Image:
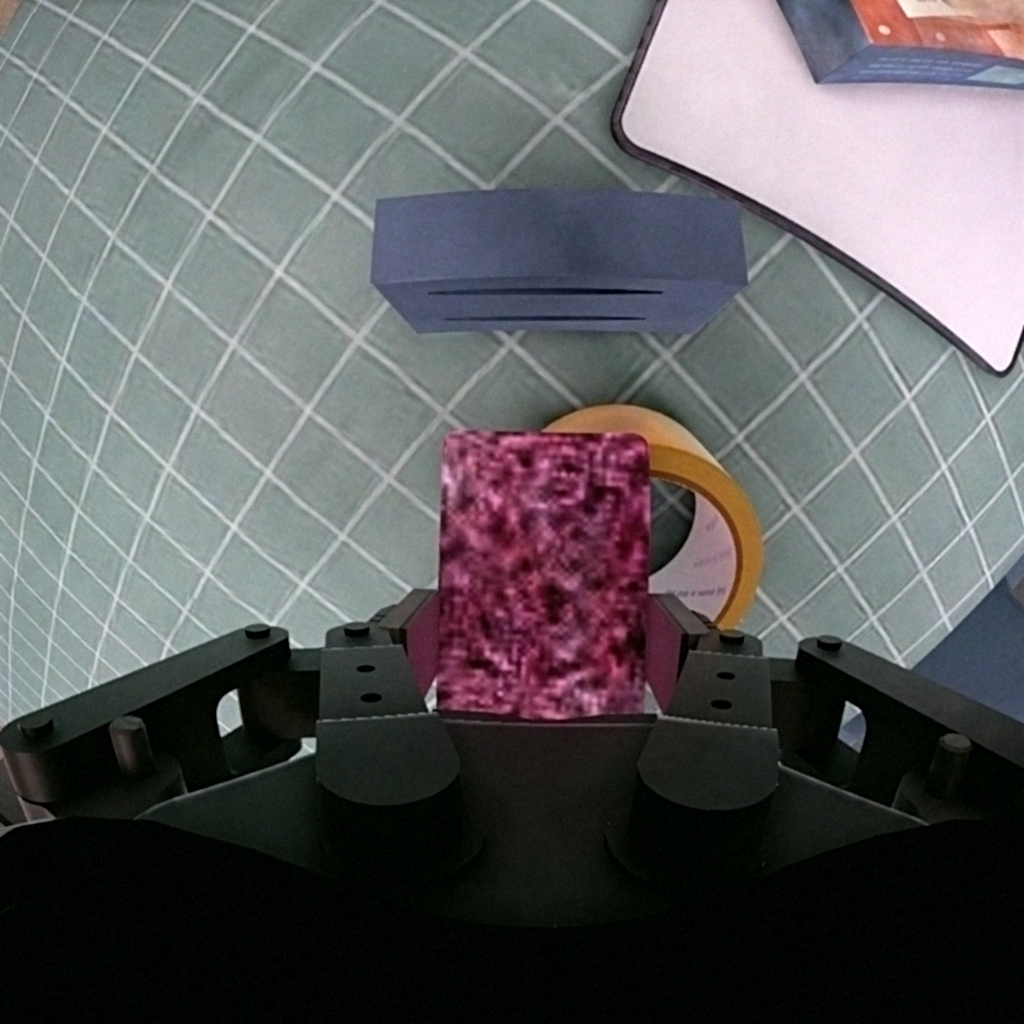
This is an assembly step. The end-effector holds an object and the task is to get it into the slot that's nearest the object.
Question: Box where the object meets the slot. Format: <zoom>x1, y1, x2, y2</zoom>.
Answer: <zoom>190, 240, 790, 840</zoom>
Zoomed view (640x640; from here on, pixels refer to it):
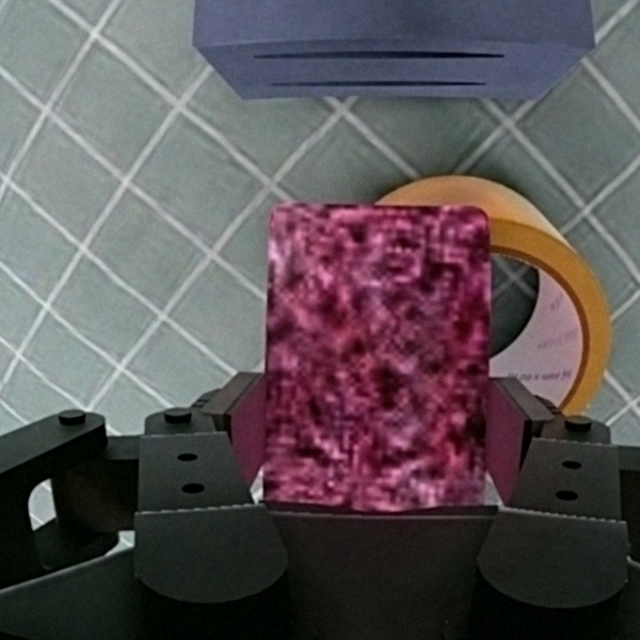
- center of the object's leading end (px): (380, 204)
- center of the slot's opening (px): (378, 83)
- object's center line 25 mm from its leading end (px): (378, 303)
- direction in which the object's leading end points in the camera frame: [0.02, -0.99, 0.11]
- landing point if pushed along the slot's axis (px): (378, 80)

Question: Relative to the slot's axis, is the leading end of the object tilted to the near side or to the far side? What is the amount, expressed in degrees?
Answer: 10.2 degrees to the far side

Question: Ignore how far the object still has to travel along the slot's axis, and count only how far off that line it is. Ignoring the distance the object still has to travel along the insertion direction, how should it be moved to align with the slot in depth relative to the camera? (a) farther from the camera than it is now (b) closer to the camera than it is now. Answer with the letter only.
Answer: a

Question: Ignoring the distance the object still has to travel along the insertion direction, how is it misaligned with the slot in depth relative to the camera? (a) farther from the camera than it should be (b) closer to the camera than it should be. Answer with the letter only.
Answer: b

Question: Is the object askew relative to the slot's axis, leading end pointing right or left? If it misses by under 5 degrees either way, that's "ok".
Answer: ok

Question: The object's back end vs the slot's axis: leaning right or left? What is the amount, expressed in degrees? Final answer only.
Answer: 0.8 degrees left
